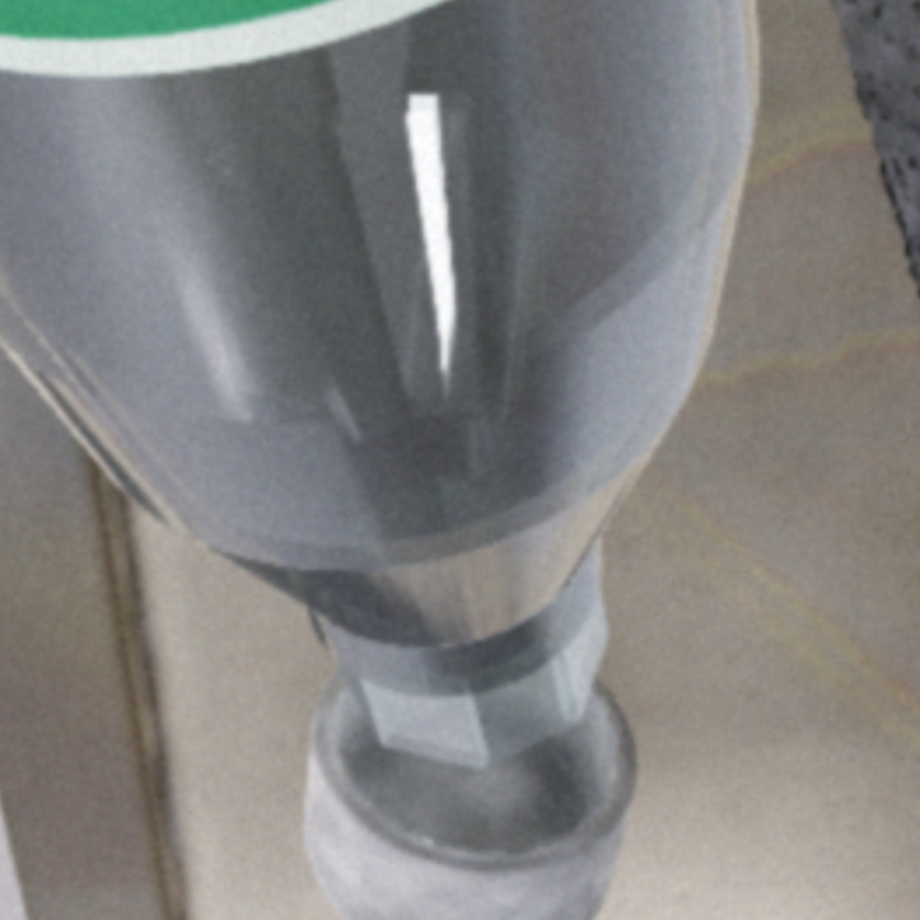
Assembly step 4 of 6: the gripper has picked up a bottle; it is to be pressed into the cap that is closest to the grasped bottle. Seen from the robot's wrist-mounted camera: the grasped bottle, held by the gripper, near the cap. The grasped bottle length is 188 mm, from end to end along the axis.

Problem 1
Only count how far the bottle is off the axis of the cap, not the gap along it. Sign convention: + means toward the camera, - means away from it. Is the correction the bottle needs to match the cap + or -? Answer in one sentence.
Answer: The correction is +.
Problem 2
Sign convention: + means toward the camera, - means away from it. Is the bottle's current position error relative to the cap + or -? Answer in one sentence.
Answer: The error is -.
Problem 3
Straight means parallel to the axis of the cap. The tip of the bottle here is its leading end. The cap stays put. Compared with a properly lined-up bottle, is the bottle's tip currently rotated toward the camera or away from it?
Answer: The tip is rotated 9° away from the camera.
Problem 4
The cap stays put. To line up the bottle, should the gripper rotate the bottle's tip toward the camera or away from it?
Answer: Rotate the tip 9° toward the camera.
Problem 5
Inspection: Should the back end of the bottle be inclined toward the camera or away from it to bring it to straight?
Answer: The back end should be inclined 9° away from the camera.
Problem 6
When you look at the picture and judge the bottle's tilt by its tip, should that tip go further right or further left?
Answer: The tip should go further left.
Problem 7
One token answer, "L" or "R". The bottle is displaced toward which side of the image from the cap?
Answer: L
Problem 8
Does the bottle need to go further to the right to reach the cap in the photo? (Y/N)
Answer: Y
